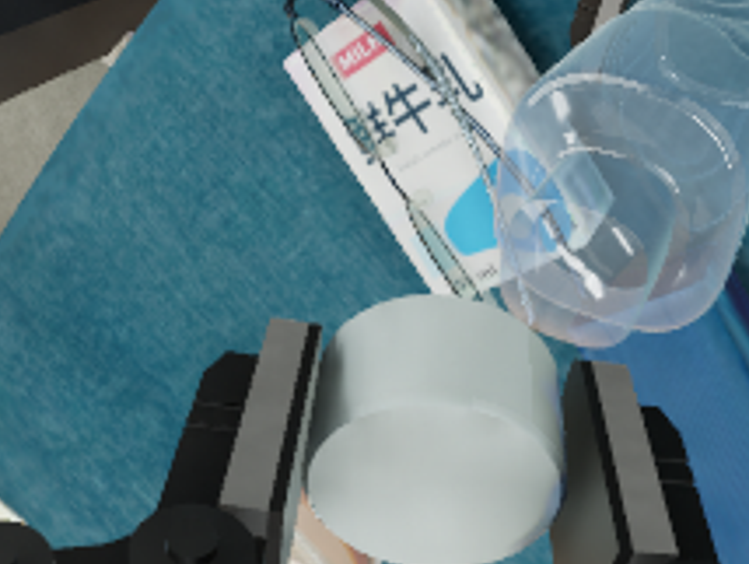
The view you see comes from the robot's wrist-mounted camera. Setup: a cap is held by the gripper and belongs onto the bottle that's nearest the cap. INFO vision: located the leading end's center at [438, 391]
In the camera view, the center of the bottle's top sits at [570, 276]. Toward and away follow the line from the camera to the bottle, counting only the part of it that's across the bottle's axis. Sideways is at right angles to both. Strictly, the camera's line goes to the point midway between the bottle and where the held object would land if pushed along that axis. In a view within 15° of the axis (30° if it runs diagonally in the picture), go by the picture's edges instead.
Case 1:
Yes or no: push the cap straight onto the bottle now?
No. Swing the cap's rear end 24° to the left, pivoting on its leading end. Shift the cap 6.2 mm to the right and 3.7 mm nearer to the camera. Then guide it straight on.
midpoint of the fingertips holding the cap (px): [438, 423]
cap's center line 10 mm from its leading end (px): [435, 446]
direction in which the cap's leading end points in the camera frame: [0.02, -0.67, 0.75]
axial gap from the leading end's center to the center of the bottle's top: 38.0 mm
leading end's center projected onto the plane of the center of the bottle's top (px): [529, 270]
